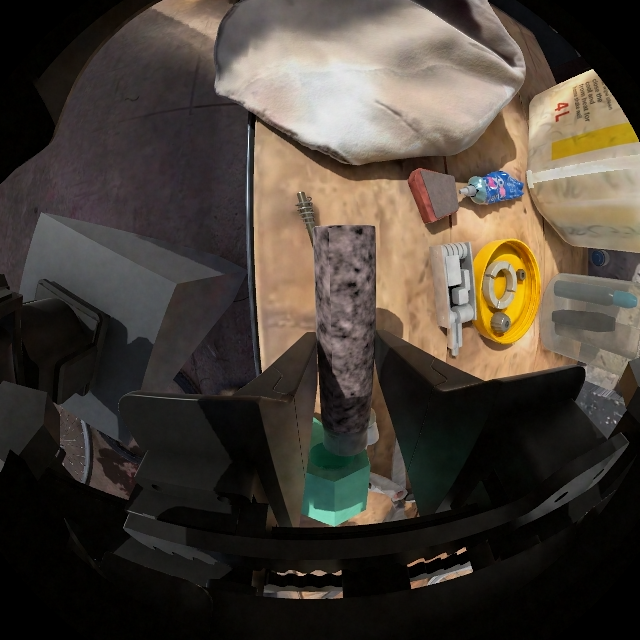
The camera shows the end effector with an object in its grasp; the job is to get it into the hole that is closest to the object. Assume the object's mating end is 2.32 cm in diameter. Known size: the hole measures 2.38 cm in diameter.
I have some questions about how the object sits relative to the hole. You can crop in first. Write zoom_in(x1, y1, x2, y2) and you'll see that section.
zoom_in(240, 270, 480, 510)
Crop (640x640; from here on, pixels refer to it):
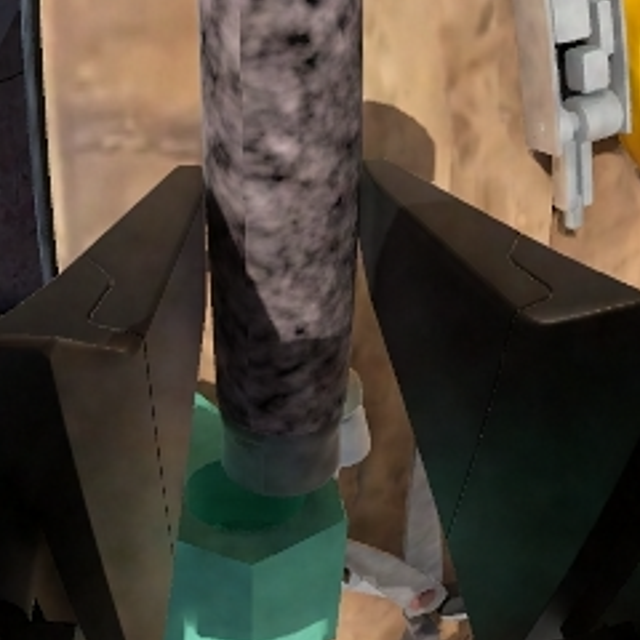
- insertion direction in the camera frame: [0.03, 0.98, 0.20]
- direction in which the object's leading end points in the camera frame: [0.04, 0.95, 0.30]
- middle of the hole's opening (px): (244, 491)
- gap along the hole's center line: 8.3 mm

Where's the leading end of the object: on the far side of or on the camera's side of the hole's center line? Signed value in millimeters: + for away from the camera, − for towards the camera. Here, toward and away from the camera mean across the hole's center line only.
-0.1
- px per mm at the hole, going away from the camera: 3.2
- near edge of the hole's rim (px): (243, 532)

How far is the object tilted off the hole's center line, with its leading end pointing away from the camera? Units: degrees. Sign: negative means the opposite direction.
+6.1

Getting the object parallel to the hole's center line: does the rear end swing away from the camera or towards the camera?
away
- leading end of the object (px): (280, 458)
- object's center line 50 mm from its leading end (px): (281, 217)
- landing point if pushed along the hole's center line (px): (280, 491)
